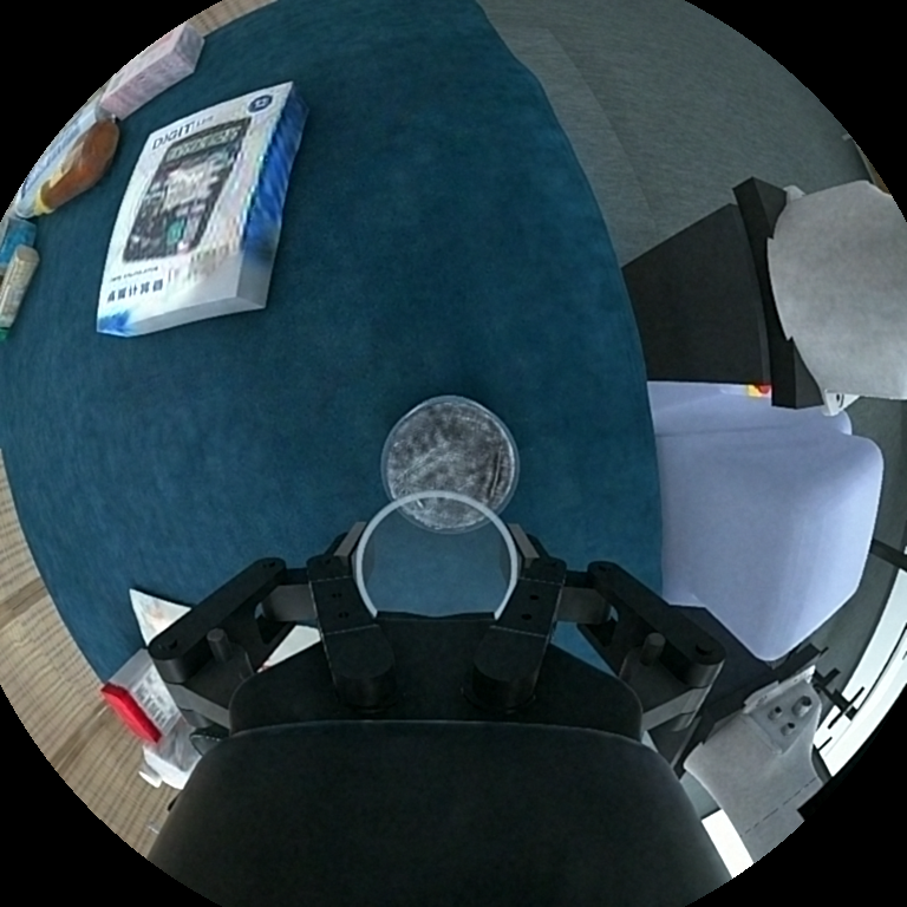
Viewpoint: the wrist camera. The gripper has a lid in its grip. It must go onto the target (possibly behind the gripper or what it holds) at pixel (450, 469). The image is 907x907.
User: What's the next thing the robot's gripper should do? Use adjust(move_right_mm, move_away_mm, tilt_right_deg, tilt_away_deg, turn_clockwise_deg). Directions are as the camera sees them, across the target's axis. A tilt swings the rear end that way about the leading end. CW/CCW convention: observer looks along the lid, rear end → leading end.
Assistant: adjust(4.4, -32.7, -1, 15, 0)
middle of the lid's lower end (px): (436, 567)
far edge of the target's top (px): (448, 535)
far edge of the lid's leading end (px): (435, 636)
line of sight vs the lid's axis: 15 degrees
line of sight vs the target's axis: 14 degrees
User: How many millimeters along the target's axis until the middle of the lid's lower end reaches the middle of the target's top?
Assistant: Can't tell exactly from nearly end-on: roughly 20 to 36 mm. A look from the side would help.
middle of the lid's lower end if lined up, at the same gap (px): (450, 485)
